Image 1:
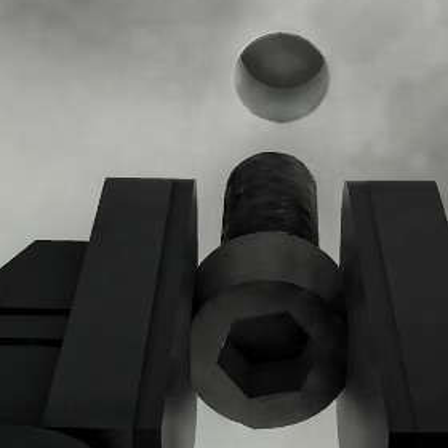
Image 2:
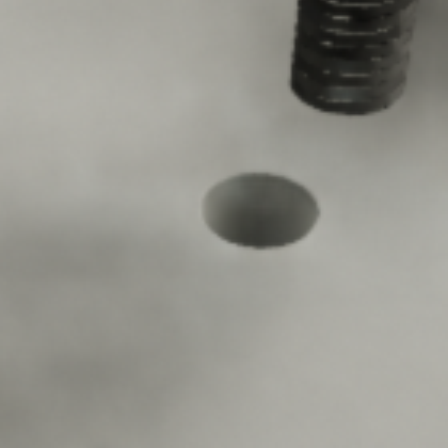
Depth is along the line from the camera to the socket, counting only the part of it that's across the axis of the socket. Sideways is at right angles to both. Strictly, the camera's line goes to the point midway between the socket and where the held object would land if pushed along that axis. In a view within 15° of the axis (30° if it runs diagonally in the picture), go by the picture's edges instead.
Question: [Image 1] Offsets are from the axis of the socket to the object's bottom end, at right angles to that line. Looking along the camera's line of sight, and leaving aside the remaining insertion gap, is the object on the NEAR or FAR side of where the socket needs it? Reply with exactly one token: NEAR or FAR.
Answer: FAR
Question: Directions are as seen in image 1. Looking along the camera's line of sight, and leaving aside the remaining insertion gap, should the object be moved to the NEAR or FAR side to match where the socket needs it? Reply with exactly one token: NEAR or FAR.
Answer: NEAR
